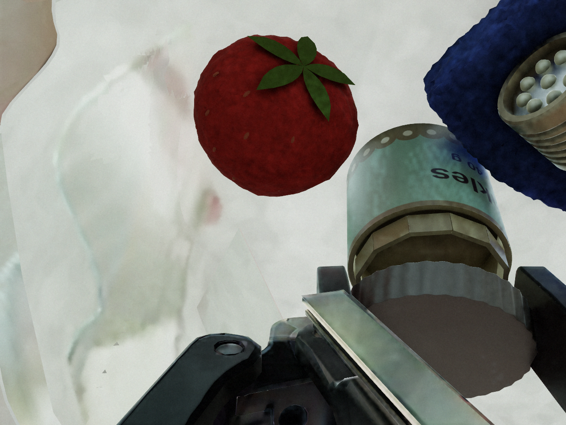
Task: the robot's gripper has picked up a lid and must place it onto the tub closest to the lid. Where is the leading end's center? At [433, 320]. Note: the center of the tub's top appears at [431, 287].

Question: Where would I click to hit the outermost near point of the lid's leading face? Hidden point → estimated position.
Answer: [423, 260]
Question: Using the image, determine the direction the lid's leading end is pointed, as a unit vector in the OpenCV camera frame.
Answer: [0.15, -0.72, 0.68]
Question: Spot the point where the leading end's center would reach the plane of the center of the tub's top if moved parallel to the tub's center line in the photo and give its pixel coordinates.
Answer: [427, 282]
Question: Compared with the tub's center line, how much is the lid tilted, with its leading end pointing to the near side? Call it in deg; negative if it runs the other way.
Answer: 5
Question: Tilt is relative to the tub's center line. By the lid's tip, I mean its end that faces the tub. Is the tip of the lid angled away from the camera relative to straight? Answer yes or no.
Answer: no
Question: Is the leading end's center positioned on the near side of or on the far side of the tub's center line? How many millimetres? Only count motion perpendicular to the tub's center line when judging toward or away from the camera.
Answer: Near side, 2.0 mm
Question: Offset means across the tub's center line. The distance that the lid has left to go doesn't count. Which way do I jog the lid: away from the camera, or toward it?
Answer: away
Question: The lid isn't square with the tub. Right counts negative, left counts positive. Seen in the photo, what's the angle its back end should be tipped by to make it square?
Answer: -6°
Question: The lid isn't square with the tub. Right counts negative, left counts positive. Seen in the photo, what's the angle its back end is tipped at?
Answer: 6°
